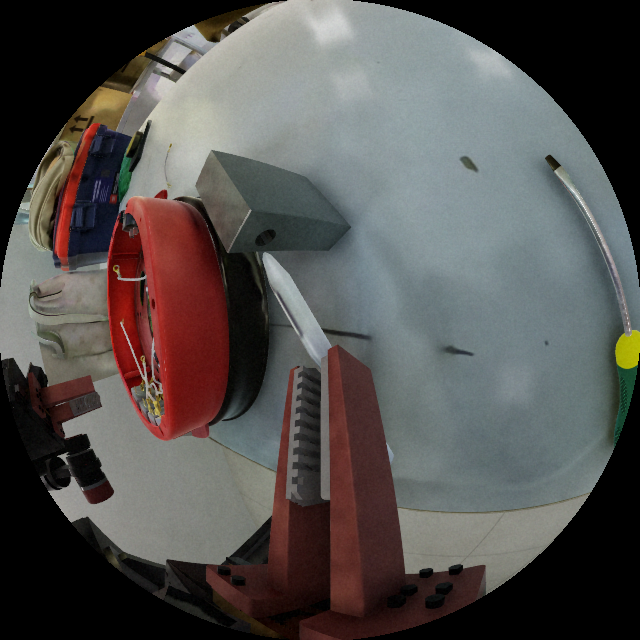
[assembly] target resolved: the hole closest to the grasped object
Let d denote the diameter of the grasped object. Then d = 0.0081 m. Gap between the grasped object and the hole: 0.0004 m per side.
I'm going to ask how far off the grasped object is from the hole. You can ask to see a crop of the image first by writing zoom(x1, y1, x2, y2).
zoom(210, 190, 330, 310)
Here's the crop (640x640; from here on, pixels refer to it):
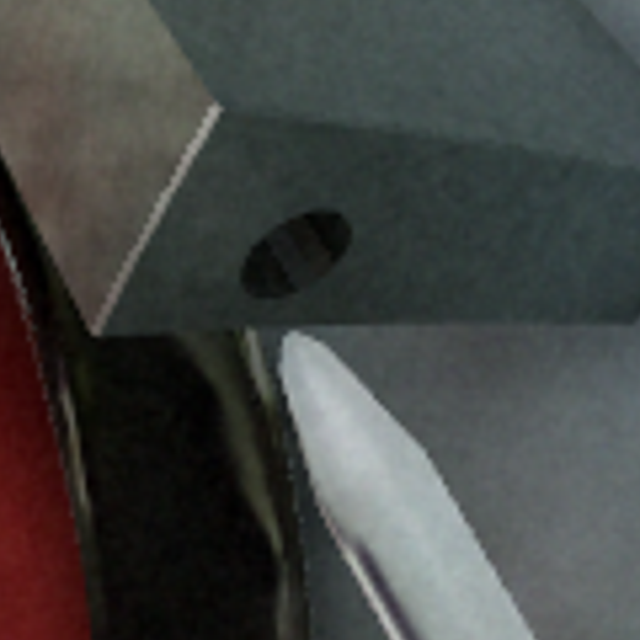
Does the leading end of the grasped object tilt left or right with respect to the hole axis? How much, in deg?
Right, 2 deg
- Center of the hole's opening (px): [296, 255]
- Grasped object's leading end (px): [289, 335]
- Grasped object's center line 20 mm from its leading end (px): [419, 565]
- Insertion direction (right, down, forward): [-0.54, -0.83, 0.15]
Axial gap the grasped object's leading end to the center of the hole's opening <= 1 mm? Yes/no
No
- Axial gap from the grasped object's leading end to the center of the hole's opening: 4.1 mm
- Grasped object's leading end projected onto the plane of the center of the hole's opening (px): [264, 295]
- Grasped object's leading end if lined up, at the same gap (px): [322, 295]
